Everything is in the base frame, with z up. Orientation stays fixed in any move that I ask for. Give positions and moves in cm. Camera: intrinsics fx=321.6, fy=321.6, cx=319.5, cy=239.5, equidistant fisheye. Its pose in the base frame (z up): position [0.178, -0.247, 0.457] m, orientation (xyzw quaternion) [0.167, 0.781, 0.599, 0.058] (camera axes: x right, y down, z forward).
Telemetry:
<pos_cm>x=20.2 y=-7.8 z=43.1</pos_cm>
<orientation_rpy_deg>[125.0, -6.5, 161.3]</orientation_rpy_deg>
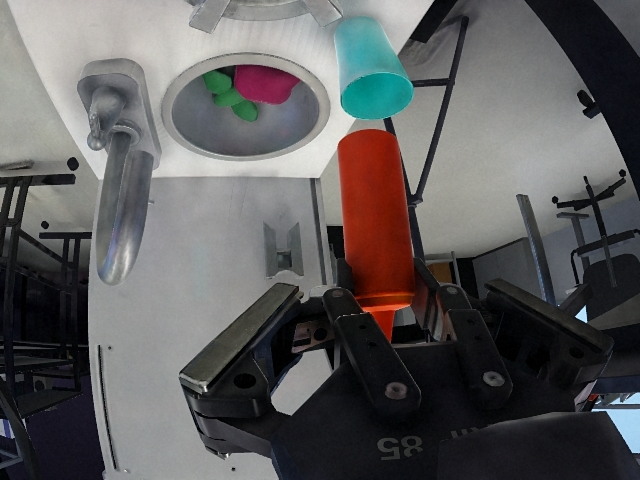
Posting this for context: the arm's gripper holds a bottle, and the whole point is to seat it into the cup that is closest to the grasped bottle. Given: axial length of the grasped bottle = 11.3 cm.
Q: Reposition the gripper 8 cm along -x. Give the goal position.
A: x=12.2 y=-7.8 z=43.1
